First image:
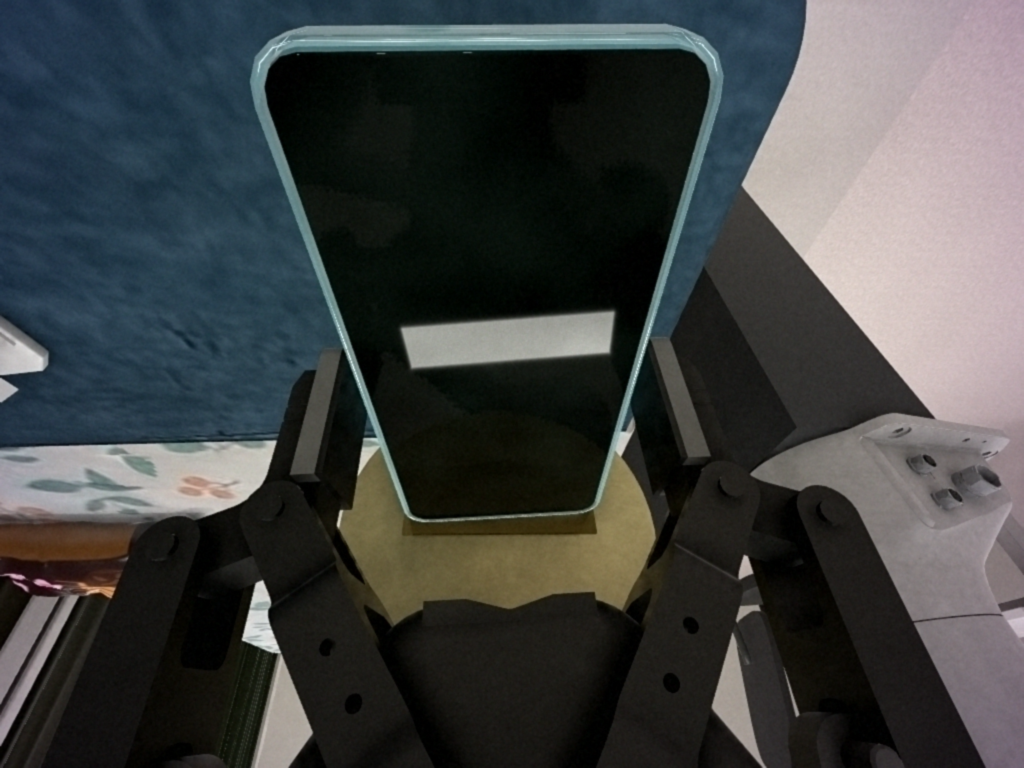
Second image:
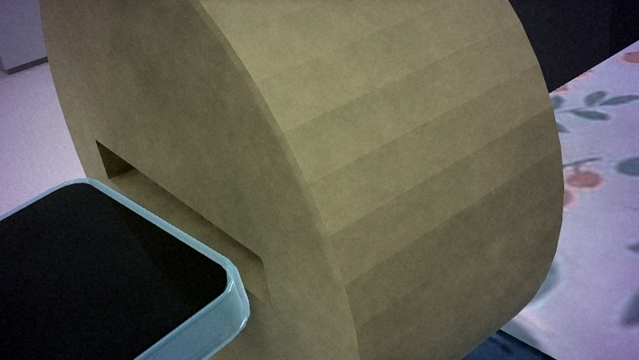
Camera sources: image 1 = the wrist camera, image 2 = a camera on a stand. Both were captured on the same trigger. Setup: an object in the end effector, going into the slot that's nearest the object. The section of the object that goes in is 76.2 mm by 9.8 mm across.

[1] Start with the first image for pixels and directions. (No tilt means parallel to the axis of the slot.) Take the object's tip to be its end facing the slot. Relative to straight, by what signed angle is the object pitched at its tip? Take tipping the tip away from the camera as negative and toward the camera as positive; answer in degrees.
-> +4°
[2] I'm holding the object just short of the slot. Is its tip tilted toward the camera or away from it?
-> Toward the camera.
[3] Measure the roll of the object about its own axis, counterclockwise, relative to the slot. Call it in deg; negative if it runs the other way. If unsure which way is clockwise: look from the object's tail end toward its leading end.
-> 1
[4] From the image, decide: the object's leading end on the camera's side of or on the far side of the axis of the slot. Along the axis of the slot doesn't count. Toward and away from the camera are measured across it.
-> Far side
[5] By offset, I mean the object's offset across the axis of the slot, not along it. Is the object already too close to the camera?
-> No
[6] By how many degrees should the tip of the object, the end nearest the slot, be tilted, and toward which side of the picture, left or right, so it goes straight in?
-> 5° to the left
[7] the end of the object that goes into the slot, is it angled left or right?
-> right
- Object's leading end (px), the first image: (502, 507)
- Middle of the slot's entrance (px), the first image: (500, 520)
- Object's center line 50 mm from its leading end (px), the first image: (501, 433)
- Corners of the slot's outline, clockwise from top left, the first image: (405, 505), (592, 505), (597, 534), (401, 535)
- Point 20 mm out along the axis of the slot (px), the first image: (504, 499)
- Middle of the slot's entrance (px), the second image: (169, 210)
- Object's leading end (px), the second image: (161, 230)
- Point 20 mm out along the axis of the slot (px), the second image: (87, 251)
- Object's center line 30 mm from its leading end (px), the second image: (41, 307)
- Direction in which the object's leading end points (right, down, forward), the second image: [0.71, -0.49, 0.50]
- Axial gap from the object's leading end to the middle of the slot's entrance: 3.0 mm
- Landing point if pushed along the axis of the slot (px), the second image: (172, 224)
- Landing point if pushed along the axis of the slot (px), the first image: (502, 510)
